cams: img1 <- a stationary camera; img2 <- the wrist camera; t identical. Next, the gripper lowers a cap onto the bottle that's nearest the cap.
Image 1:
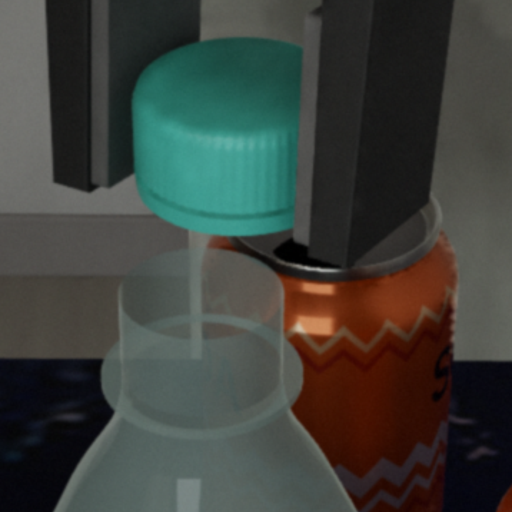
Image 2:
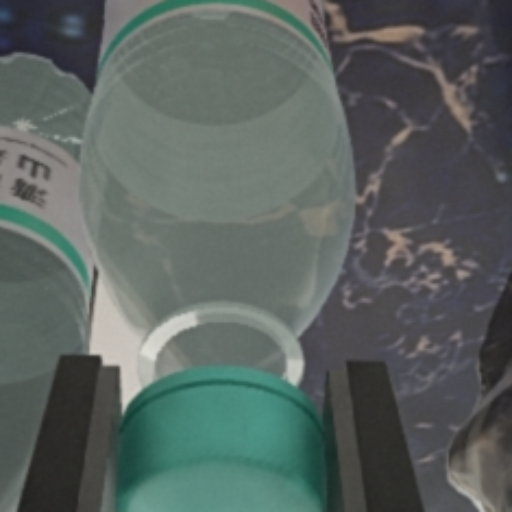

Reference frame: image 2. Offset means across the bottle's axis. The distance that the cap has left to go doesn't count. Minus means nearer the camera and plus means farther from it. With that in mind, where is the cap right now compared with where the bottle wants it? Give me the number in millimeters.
-14 mm

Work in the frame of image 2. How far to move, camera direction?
14 mm away from the camera.

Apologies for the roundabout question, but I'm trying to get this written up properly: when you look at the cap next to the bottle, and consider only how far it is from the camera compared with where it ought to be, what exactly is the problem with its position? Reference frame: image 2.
It's too close to the camera

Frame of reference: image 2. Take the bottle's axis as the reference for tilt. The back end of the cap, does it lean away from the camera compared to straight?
Yes
